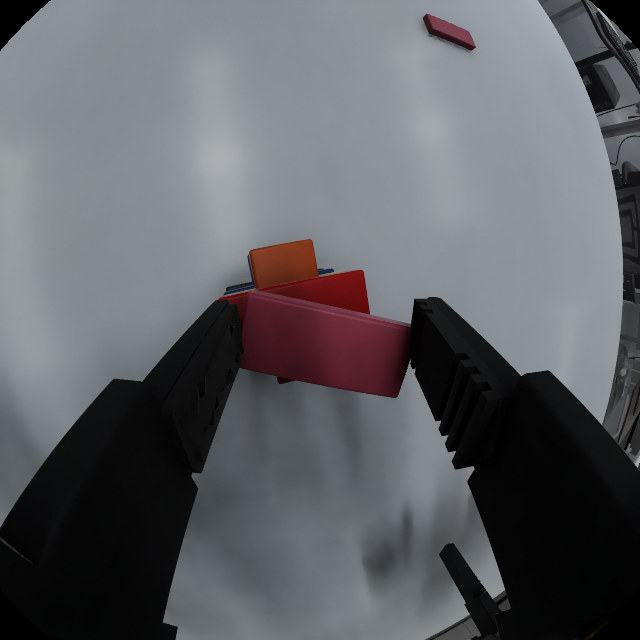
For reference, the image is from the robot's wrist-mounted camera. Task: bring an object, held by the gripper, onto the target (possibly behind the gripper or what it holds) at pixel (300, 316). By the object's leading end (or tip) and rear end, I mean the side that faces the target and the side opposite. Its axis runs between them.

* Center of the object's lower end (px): [326, 342]
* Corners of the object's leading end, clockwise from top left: [252, 288], [412, 323], [392, 388], [241, 358]
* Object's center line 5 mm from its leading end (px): [327, 348]
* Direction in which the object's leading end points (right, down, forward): [-0.01, -0.23, 0.97]
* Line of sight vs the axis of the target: 14°
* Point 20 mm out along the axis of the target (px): [318, 330]
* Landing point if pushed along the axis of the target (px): [318, 336]
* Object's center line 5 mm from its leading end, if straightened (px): [332, 346]
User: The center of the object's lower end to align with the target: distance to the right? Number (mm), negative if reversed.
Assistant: -5.5
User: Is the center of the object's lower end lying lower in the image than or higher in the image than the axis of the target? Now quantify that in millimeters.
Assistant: 5.8 mm lower
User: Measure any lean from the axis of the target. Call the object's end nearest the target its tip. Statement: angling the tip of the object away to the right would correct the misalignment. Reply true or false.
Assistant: false
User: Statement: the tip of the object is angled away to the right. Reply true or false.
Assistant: true
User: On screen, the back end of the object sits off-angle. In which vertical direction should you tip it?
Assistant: Up
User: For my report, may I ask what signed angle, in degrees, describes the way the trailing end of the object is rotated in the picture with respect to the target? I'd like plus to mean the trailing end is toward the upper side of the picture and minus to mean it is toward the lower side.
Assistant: -4°
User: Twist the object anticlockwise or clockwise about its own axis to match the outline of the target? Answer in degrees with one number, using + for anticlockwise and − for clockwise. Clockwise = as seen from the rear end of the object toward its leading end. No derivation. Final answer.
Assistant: 22
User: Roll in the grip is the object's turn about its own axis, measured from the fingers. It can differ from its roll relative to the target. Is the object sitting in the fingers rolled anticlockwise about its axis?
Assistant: No
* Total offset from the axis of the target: 8.0 mm
